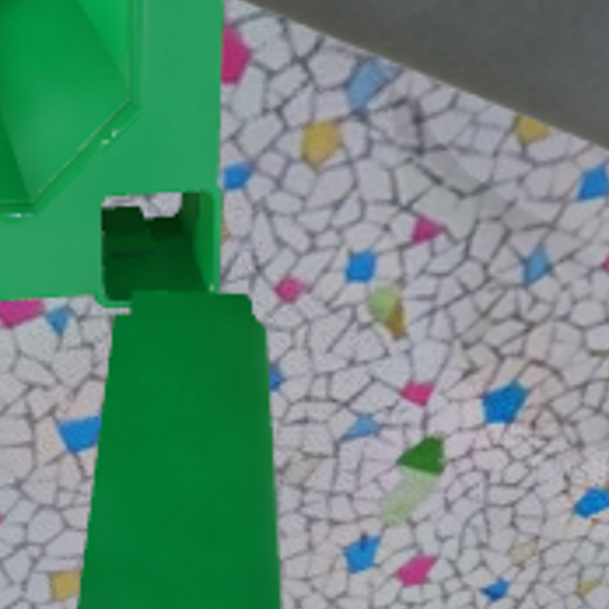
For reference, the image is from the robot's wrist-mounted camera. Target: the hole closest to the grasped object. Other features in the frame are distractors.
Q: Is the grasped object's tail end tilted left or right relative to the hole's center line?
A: Left

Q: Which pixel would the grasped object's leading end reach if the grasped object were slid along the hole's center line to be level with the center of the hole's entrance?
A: (159, 251)

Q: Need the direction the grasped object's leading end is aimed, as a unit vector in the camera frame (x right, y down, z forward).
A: [0.00, -0.61, 0.80]

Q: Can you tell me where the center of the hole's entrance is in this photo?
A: (157, 246)

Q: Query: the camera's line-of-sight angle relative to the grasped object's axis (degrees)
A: 25

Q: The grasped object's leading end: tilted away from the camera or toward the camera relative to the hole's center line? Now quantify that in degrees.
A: 8° away

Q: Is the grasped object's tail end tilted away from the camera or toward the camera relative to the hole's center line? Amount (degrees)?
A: 8° toward

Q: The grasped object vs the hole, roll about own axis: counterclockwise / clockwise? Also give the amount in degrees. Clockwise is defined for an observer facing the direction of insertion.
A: 0°

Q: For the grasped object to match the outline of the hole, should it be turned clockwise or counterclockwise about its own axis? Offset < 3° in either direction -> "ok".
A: ok

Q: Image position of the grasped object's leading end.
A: (192, 347)

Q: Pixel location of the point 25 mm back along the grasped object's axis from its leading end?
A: (189, 437)

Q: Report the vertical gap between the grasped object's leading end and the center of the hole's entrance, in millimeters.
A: 27.4
